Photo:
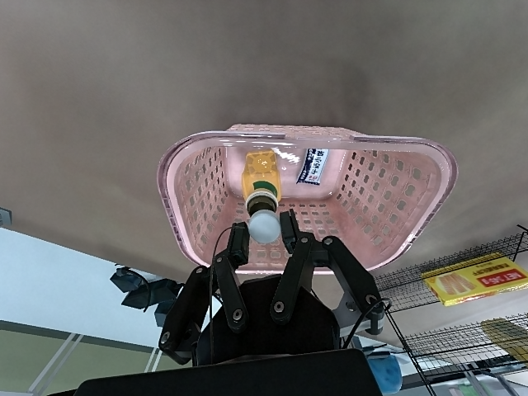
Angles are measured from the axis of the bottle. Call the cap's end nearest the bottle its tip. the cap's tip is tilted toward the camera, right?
no
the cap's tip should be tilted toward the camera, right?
yes
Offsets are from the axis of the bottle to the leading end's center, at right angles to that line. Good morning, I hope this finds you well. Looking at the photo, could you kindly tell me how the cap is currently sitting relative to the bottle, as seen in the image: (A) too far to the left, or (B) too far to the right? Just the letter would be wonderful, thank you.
B
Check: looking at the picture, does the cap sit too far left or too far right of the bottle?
Too far right
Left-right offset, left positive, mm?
-3.8 mm
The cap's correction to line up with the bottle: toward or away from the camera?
Toward
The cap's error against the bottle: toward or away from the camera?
Away
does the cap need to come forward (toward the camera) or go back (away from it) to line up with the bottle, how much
forward, 11.8 mm
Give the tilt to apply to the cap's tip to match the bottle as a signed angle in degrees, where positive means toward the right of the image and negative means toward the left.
-4°
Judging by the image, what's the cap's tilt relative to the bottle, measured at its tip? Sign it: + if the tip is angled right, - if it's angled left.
4°
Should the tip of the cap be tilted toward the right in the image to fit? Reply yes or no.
no
